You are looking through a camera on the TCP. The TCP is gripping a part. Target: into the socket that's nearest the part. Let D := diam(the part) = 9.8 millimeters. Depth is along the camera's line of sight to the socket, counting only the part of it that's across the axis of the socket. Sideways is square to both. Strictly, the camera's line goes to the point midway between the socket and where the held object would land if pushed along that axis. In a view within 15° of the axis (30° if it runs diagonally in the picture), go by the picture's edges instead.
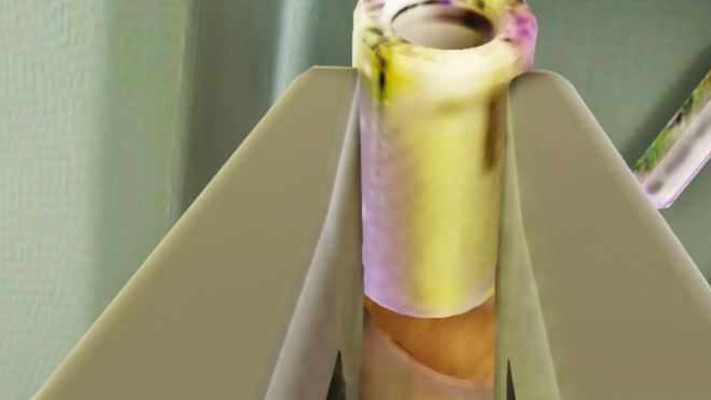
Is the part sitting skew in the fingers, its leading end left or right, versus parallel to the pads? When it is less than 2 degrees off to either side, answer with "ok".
left
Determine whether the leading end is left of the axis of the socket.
yes
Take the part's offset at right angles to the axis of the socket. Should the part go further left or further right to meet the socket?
right
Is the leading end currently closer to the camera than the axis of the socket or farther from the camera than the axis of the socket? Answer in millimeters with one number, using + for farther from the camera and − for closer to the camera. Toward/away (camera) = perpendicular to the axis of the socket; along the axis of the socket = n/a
-2.9
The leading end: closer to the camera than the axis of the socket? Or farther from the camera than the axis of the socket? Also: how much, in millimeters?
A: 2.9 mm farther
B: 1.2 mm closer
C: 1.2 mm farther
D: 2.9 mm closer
D
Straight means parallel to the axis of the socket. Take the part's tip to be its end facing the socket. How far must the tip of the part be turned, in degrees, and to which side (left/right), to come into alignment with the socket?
21 degrees, left
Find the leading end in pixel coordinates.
(425, 262)
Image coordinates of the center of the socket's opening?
(442, 299)
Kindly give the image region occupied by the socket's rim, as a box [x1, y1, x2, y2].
[358, 226, 524, 380]
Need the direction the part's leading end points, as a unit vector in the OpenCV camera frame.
[-0.03, 0.79, 0.61]
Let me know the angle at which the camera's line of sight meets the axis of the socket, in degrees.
50 degrees
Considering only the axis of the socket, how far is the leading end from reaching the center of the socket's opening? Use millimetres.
4.0 mm
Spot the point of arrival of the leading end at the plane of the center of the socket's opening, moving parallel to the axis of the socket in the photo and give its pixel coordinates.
(397, 301)
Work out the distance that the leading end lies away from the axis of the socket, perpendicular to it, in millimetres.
3.7 mm
